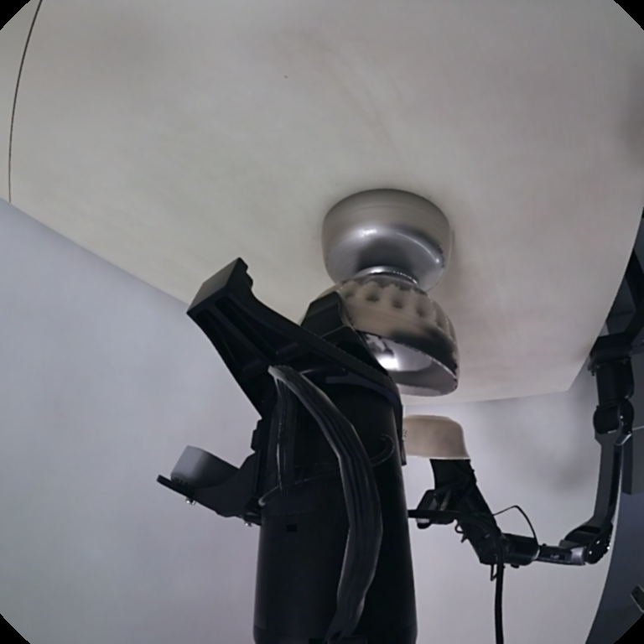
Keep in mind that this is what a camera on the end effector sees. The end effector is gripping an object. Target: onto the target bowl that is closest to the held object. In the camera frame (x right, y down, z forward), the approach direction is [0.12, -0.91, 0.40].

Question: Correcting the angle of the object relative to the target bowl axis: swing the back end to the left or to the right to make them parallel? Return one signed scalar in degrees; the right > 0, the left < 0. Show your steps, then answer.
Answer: Leading end at (393, 297)
50 mm back along its center line: (377, 349)
If it were straight, that would be at (391, 351)
The difference has a component of 14.2 px to the left
At about 1.23 px/mm, that's 14.2 / 1.23 = 11.5 mm
Its back end leans asin(11.5 / 50) = 13° that way, so its leading end points to the right
=> 13
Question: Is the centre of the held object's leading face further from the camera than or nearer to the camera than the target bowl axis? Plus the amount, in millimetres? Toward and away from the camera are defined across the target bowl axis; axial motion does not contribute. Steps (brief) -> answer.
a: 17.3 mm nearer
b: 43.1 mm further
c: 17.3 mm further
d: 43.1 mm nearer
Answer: Leading end at (393, 297), target bowl at (385, 290)
Gap along the axis ≈ 16.9 mm
Pushed straight on, it lands at (393, 281)
Its miss has a component of 9.7 px nearer to the camera
Scale that way ≈ 0.56 px/mm
Offset = 9.7 / 0.56 = 17.3 mm
=> a
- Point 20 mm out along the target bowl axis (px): (384, 309)
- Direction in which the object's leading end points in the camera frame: [0.35, -0.87, 0.36]
